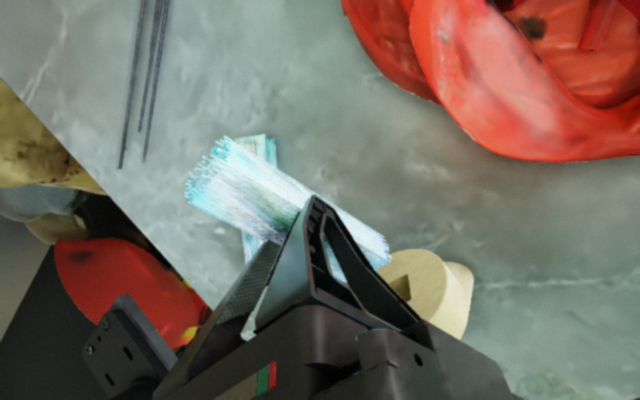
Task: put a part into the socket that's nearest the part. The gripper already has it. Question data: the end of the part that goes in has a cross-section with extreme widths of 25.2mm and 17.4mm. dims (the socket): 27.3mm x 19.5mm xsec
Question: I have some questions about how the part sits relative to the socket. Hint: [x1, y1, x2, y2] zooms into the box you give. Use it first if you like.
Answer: [190, 90, 500, 400]
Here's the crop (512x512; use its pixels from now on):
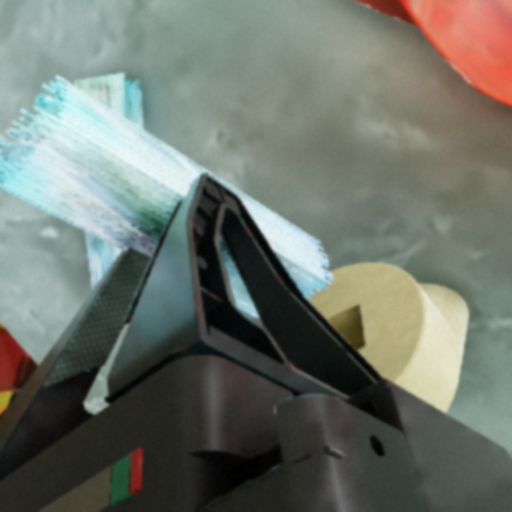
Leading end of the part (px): (299, 286)
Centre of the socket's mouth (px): (325, 341)
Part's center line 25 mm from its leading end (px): (243, 254)
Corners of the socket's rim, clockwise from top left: (289, 337), (359, 303), (366, 346), (290, 381)
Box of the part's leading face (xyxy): [268, 248, 333, 327]
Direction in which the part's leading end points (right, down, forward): [0.72, 0.46, 0.52]
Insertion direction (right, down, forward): [0.61, 0.72, 0.34]
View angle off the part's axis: 47 degrees
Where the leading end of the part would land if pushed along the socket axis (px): (334, 327)
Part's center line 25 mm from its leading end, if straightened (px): (252, 230)

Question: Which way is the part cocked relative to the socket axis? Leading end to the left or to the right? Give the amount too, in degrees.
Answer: 15 degrees right

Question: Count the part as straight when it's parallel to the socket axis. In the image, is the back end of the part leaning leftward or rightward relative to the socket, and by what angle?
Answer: Leftward, 15°

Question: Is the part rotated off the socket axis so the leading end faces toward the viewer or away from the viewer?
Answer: Away

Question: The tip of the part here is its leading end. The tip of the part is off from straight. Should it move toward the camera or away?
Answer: toward

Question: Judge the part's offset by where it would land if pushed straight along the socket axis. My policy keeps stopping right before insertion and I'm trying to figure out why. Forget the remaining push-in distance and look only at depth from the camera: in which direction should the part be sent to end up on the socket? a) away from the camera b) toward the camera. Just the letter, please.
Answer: b

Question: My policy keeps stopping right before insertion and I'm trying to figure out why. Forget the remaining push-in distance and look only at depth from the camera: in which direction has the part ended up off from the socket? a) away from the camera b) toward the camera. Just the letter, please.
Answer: a
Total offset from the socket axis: 5.7 mm
